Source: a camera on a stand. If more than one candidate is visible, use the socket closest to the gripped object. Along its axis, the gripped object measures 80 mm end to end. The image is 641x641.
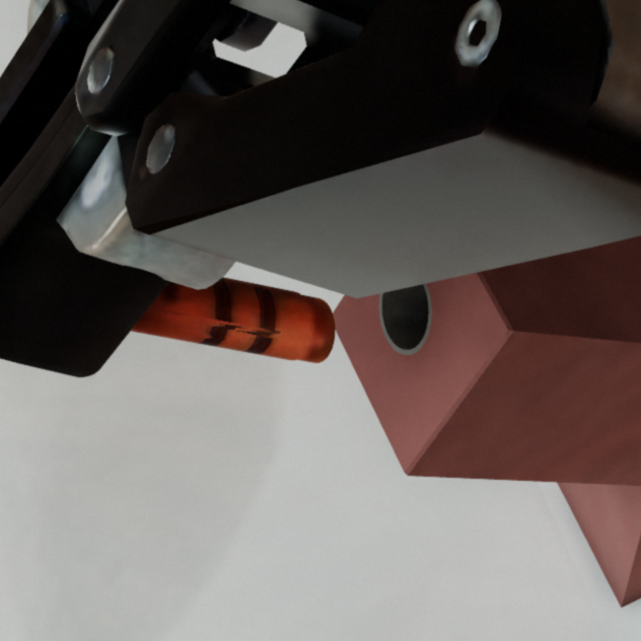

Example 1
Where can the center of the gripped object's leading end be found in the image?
[321, 331]

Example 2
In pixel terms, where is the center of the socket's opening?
[404, 308]

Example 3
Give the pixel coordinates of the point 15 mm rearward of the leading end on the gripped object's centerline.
[222, 312]

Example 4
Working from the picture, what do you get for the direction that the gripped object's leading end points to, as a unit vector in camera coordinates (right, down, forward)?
[0.86, 0.15, 0.48]

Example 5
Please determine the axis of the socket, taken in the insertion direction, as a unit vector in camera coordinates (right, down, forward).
[0.83, 0.06, 0.55]

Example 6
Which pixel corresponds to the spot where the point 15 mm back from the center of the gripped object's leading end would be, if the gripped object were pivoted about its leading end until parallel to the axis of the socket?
[225, 322]

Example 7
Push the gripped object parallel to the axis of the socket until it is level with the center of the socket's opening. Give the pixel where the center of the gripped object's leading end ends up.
[433, 341]

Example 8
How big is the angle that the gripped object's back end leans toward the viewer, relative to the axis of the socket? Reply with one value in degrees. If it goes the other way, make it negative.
-5

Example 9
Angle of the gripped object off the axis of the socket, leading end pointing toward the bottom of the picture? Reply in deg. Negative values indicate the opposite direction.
5

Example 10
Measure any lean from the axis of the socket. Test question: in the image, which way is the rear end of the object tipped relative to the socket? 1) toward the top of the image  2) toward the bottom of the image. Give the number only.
1

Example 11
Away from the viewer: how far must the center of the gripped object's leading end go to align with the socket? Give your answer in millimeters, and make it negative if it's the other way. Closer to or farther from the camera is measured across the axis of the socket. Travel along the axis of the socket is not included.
7.3

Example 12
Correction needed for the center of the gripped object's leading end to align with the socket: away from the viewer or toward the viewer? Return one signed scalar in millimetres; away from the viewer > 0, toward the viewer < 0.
7.3

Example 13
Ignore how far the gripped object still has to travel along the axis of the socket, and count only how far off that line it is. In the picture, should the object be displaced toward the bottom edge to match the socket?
No

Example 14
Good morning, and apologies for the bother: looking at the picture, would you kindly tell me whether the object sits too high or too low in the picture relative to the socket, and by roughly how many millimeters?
Too low, by 4.2 mm
